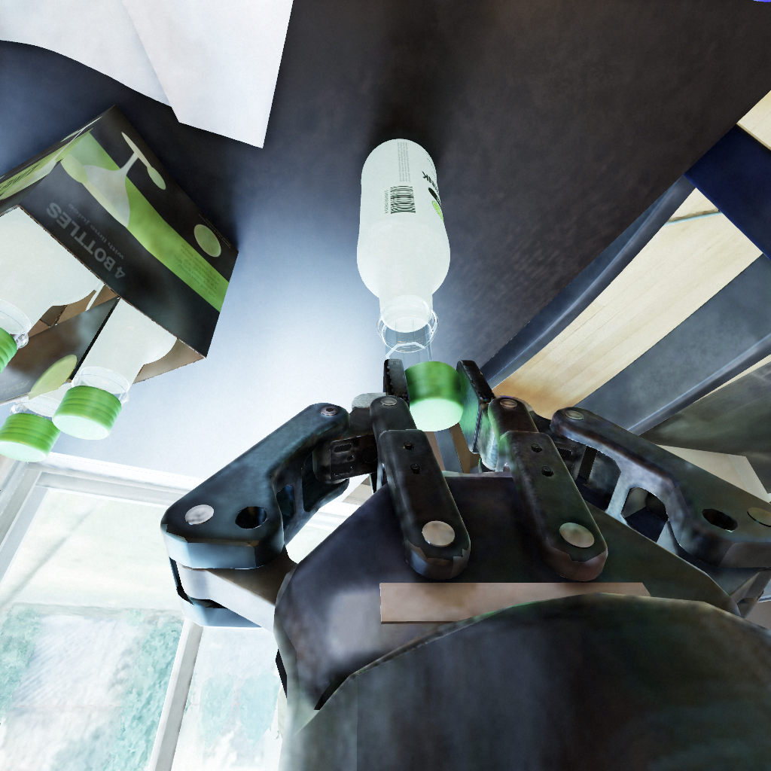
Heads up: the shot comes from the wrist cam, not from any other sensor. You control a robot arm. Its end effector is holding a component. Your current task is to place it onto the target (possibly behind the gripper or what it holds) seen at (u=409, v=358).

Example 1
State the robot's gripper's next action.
Move the component 7 mm left and 3 mm towards the camera. Then guide it straight on.

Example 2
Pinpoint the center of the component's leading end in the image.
[428, 380]

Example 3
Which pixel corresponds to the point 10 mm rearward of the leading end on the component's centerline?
[430, 399]

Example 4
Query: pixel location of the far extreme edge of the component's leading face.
[429, 398]

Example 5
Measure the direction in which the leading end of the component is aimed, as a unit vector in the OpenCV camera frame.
[-0.02, -0.79, 0.61]

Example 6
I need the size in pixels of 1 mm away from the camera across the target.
1.6

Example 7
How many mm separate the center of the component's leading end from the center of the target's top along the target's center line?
10 mm

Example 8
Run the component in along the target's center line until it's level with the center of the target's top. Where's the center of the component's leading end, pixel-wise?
[427, 361]

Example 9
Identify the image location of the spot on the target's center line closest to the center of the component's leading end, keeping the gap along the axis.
[410, 376]
